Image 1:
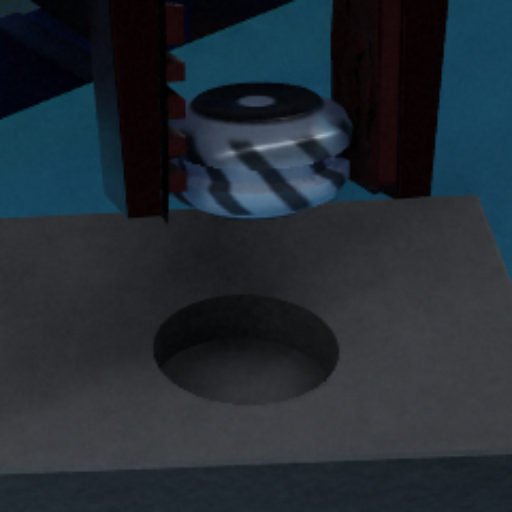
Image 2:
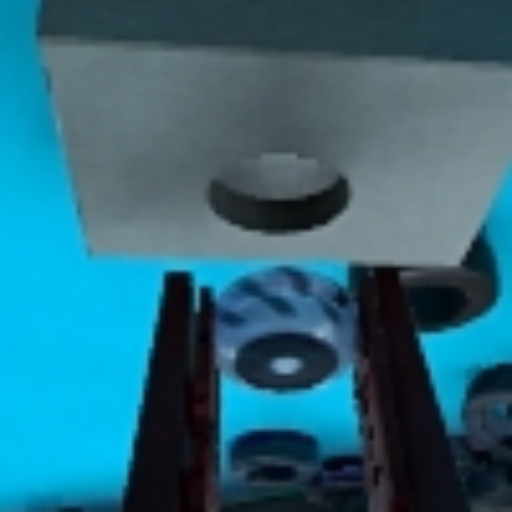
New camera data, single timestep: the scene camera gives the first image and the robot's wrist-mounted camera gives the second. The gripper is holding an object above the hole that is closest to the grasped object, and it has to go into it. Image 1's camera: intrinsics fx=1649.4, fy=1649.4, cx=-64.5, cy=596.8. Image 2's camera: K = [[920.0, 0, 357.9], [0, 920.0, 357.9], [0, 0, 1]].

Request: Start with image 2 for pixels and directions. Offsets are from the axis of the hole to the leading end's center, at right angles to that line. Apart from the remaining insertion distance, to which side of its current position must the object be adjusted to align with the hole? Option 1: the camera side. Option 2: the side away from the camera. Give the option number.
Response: 2
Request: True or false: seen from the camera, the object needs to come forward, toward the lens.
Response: False
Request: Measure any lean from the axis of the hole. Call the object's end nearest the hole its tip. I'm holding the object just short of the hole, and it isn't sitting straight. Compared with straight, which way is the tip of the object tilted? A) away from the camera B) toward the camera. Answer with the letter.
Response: A
